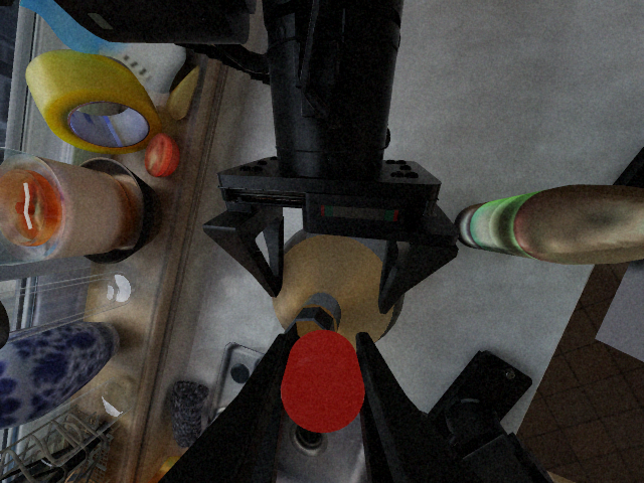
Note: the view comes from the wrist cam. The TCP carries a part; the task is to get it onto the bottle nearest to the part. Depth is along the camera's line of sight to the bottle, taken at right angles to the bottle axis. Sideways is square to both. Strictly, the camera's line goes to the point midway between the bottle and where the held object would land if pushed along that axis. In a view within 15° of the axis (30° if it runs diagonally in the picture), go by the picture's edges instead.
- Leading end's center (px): (322, 361)
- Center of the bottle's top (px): (307, 341)
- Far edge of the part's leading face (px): (311, 391)
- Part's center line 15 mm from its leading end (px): (322, 385)
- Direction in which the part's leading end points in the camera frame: [0.01, -0.06, 1.00]
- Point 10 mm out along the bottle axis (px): (301, 352)
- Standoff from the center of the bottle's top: 0.012 m
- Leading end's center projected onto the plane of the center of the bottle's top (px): (327, 347)
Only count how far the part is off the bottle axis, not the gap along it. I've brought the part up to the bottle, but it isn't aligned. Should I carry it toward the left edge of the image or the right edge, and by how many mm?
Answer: The left edge, 11 mm
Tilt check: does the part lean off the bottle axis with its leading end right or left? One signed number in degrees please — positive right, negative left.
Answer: -10
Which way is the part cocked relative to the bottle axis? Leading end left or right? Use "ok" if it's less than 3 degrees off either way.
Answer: Left
